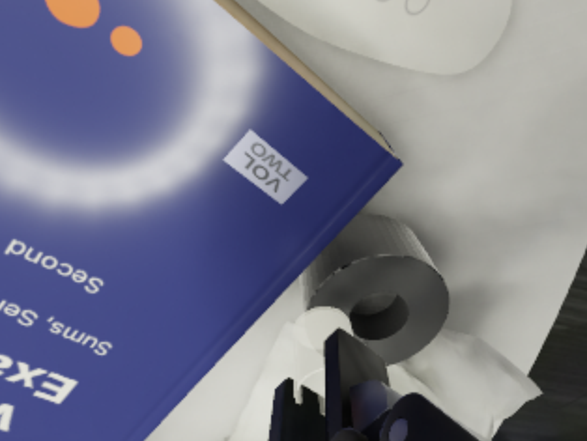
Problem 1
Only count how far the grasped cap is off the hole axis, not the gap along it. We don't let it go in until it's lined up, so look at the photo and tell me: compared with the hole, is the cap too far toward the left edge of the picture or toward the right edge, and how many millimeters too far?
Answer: Toward the left edge, 24.4 mm

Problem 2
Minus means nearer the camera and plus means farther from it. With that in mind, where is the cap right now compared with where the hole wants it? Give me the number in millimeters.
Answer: -18.7 mm
